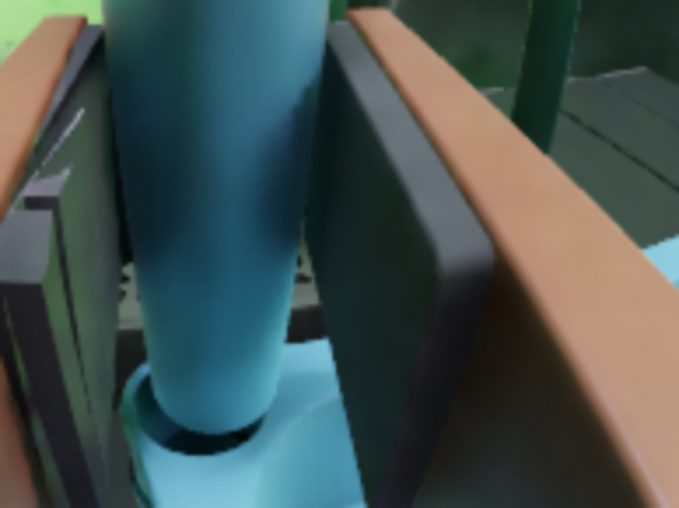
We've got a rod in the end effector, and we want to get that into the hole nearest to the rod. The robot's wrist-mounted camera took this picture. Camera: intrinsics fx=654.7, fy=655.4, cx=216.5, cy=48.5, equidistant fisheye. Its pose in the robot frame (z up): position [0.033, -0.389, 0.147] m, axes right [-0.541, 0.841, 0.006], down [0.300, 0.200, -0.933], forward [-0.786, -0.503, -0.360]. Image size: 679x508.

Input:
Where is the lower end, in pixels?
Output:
(214, 384)
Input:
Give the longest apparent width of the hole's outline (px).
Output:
133
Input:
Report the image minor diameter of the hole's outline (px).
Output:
100
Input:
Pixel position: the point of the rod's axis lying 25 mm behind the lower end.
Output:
(214, 271)
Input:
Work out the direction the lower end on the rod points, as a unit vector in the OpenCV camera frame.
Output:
[0.00, 0.88, 0.48]
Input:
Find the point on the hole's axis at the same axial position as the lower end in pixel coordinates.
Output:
(199, 386)
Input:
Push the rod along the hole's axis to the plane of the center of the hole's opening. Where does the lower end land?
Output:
(214, 399)
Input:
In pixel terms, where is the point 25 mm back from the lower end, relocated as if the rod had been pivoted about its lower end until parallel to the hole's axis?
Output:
(215, 252)
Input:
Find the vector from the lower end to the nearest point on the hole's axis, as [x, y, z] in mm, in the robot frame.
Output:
[1.5, -1.6, 0.0]
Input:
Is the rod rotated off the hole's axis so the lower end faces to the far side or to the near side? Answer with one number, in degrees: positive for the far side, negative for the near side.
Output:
8
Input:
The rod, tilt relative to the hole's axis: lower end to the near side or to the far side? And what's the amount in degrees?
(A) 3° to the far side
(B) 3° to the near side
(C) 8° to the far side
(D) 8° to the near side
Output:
C
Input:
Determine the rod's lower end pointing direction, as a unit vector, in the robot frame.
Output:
[-0.12, -0.07, -0.99]
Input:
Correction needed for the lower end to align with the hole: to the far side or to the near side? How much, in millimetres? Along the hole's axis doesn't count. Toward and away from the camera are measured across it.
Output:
0 mm
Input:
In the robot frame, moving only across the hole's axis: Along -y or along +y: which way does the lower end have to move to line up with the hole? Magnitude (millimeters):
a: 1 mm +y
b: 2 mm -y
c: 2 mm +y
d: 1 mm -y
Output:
b
